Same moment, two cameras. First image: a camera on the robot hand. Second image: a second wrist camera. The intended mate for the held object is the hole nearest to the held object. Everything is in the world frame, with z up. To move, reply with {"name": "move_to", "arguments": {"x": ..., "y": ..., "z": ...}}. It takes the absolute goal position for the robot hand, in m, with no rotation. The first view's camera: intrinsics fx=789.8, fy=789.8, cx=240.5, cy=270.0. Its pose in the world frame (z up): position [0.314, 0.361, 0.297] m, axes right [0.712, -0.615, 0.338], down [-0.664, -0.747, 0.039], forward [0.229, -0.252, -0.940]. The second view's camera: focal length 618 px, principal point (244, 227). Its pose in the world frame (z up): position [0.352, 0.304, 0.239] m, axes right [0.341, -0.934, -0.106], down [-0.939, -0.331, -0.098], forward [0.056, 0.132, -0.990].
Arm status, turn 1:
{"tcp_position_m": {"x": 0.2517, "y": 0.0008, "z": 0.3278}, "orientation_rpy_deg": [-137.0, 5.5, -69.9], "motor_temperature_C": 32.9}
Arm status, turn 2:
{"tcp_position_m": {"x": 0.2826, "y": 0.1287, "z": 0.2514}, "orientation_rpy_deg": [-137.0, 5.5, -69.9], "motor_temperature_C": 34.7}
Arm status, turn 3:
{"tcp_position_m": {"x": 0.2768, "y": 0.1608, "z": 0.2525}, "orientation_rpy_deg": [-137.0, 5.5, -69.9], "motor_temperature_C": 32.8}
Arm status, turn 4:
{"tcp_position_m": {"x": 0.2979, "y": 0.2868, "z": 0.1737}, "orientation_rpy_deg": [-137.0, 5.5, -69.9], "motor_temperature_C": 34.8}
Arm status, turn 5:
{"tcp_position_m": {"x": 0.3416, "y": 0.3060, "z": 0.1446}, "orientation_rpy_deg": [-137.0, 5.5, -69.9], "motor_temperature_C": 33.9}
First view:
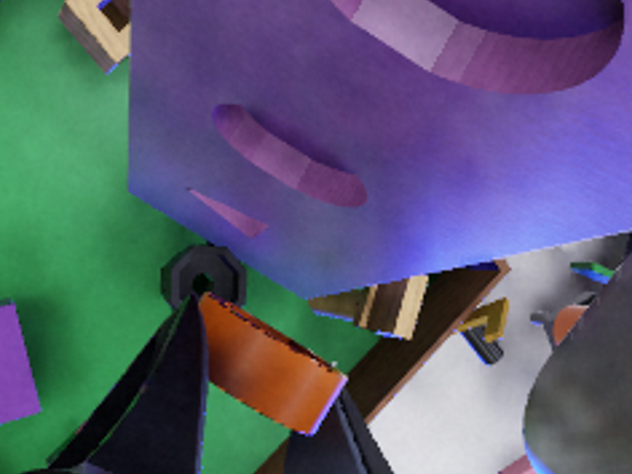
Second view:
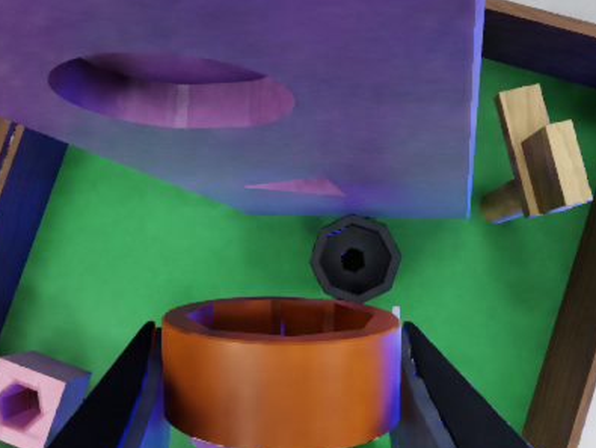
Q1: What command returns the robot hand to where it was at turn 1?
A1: {"name": "move_to", "arguments": {"x": 0.2517, "y": 0.0008, "z": 0.3278}}

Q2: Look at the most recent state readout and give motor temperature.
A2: 33.9 C
